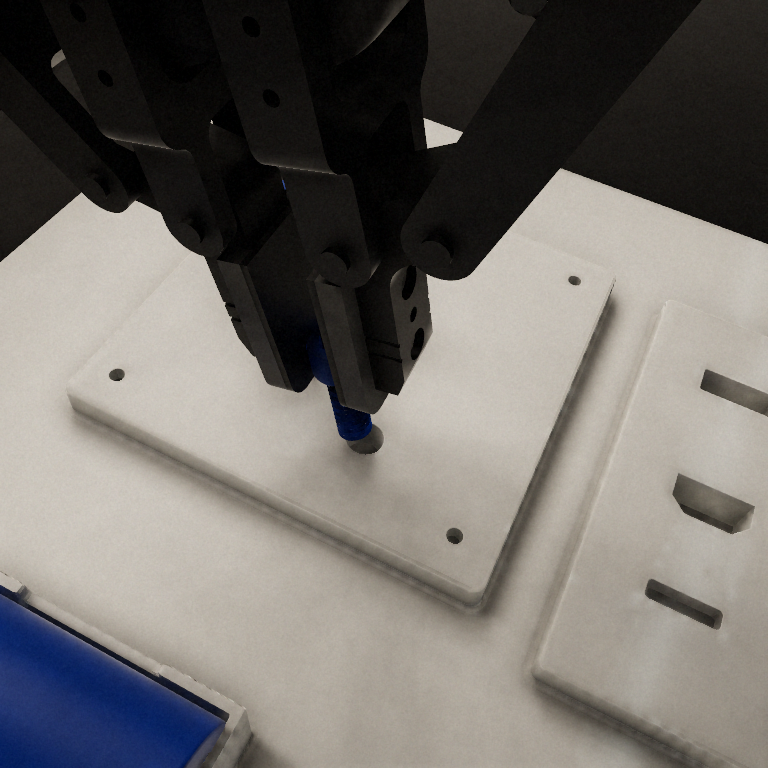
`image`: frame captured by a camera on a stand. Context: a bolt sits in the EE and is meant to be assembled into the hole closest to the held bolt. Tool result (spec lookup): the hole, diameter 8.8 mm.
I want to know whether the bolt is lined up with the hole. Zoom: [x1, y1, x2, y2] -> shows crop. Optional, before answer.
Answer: [310, 370, 410, 470]
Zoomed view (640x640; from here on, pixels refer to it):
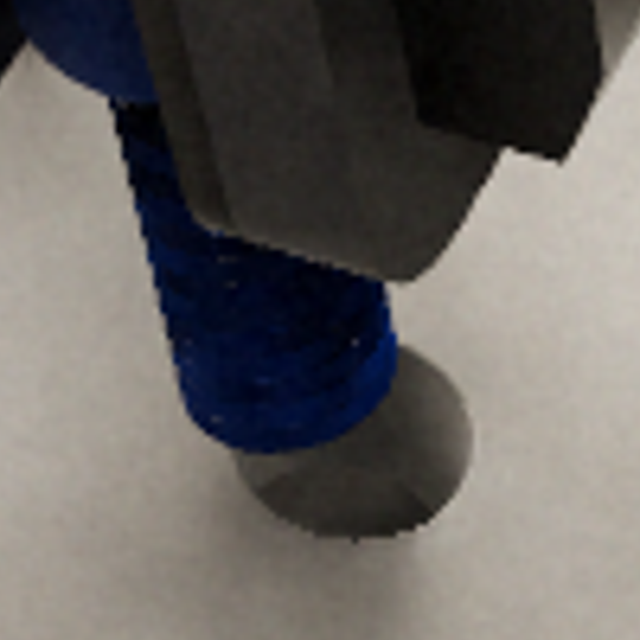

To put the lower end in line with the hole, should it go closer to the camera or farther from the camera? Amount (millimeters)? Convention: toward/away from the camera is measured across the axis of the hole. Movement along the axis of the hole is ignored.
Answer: farther, 1 mm

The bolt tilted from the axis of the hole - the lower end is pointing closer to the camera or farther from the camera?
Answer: closer

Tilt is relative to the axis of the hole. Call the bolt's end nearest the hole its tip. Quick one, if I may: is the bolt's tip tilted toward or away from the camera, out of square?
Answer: Toward

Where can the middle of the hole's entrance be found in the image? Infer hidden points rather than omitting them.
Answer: x=352, y=434

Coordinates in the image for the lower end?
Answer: x=291, y=375

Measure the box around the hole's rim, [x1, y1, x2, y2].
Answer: [234, 335, 470, 536]

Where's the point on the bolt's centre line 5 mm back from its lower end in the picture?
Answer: x=270, y=282

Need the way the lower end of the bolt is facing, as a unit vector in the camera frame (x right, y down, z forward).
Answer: [0.12, 0.70, 0.70]

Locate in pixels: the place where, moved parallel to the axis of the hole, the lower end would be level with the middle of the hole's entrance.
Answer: x=283, y=446

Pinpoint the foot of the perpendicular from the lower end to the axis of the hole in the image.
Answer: x=361, y=363
